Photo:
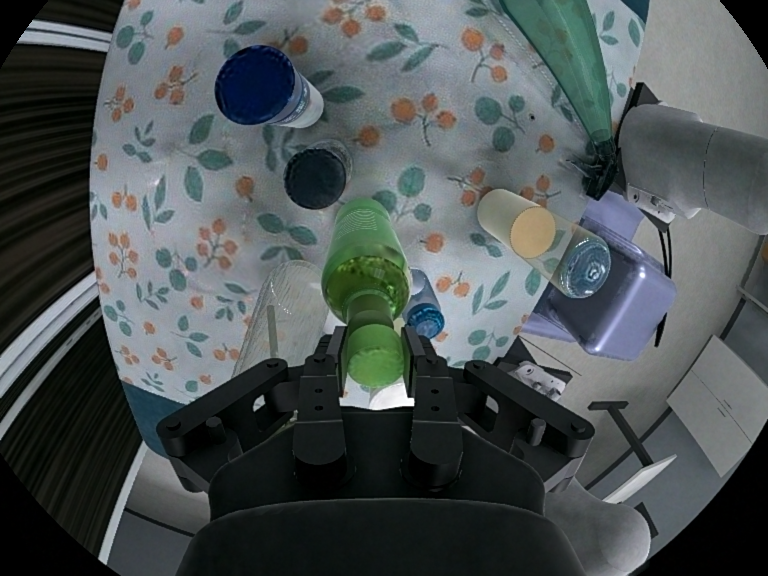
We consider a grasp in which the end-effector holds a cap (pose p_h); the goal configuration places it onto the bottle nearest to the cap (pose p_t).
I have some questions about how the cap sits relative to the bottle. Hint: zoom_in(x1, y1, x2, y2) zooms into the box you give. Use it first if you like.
zoom_in(330, 320, 450, 440)
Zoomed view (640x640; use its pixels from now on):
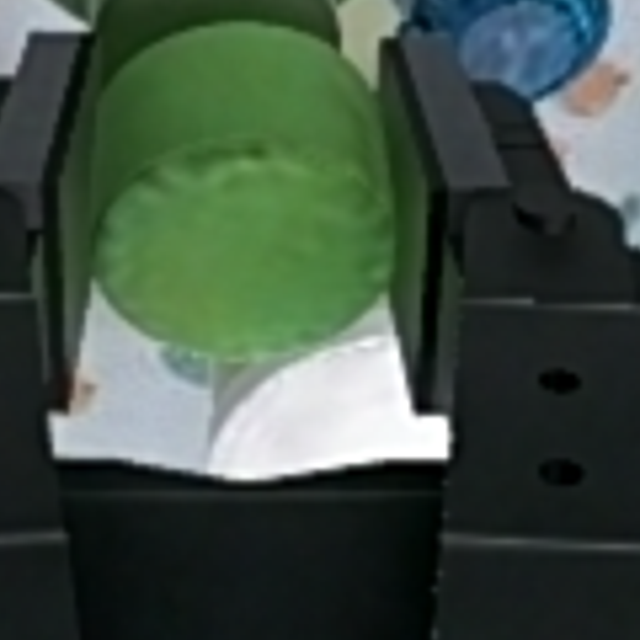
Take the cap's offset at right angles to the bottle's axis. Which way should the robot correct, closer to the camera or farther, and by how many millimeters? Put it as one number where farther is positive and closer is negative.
-5 mm
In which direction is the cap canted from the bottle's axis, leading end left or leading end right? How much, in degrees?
Right, 1°
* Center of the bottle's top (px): (215, 54)
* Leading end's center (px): (237, 137)
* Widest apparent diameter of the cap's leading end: 291 px
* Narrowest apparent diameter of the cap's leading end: 219 px
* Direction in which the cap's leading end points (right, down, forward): [-0.06, -0.50, 0.87]
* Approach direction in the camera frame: [-0.08, -0.48, 0.87]
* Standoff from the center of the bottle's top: 8 mm
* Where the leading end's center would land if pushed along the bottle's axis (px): (233, 89)
